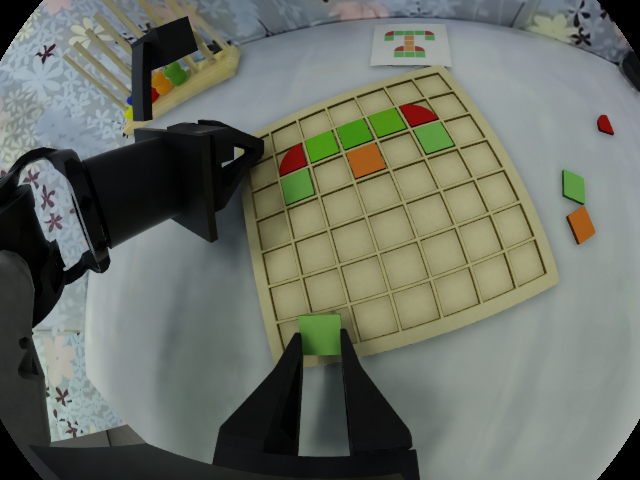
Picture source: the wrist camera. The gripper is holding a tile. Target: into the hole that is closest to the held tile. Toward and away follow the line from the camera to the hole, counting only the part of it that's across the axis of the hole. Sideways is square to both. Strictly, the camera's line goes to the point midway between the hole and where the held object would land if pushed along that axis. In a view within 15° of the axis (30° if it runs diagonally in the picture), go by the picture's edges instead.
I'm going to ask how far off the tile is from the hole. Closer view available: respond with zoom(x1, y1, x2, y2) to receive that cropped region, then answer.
zoom(280, 270, 380, 370)
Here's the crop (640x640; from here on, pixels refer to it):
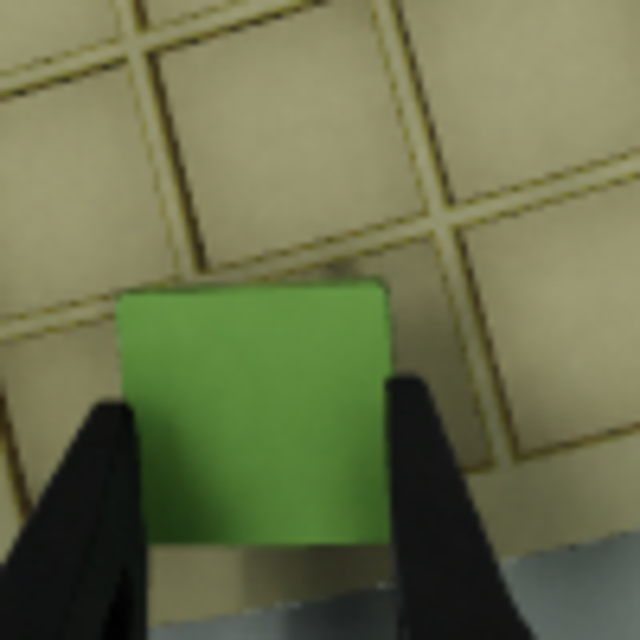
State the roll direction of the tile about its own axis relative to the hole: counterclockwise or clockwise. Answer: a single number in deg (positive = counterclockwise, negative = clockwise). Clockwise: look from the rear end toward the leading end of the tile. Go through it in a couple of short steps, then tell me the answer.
Across its leading end, its midline runs from [132, 412] to [397, 404]
Matched to the hole, that would run from [138, 439] to [393, 376]
So it's rolled about 12° clockwise
=> -12
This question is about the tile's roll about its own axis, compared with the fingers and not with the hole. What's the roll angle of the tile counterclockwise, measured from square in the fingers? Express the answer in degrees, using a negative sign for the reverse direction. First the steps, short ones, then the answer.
Across its leading end, its midline runs from [132, 412] to [397, 404]
Square in the fingers, that would run from [132, 410] to [397, 406]
So it's rolled about 1° counterclockwise
=> 1
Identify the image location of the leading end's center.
[263, 409]
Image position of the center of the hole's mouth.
[345, 379]
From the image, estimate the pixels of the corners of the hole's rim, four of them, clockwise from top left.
[204, 295], [431, 236], [491, 464], [261, 515]
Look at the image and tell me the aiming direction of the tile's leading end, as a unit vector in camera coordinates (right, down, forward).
[0.14, 0.10, 0.99]
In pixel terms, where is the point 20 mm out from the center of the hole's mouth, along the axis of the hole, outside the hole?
[291, 405]
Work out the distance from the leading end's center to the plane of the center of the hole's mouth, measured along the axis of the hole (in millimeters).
26.9
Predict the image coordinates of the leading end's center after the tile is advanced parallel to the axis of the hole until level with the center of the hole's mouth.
[339, 375]
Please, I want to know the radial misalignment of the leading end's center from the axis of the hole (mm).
0.8
